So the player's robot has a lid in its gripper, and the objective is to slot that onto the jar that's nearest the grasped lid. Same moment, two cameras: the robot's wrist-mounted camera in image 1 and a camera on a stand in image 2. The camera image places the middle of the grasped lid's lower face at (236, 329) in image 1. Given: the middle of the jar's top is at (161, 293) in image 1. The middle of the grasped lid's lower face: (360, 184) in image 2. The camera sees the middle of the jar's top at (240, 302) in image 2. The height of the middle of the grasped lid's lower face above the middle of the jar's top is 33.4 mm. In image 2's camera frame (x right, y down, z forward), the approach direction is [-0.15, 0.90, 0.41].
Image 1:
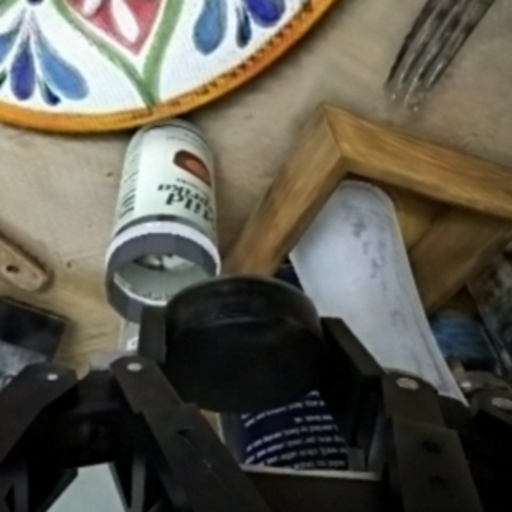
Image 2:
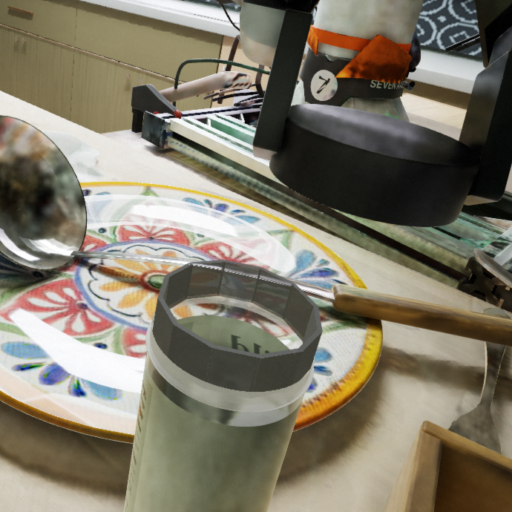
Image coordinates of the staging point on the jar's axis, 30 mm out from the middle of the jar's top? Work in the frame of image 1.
(157, 354)
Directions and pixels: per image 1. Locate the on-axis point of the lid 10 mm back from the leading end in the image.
(239, 354)
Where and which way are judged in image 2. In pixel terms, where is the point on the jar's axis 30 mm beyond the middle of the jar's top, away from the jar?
(263, 202)
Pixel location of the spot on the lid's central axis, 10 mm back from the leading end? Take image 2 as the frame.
(371, 150)
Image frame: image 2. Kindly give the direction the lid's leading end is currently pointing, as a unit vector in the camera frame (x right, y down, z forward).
[-0.17, 0.89, 0.41]
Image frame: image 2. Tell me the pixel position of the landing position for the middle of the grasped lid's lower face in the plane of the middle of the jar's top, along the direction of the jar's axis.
(328, 286)
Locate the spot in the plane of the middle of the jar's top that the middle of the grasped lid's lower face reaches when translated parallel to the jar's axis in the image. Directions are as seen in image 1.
(230, 259)
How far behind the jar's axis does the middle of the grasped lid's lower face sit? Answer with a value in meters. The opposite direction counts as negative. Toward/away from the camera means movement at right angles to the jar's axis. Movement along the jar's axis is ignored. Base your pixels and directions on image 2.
0.0228
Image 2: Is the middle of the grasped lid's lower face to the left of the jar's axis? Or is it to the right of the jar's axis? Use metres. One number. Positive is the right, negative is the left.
0.0227
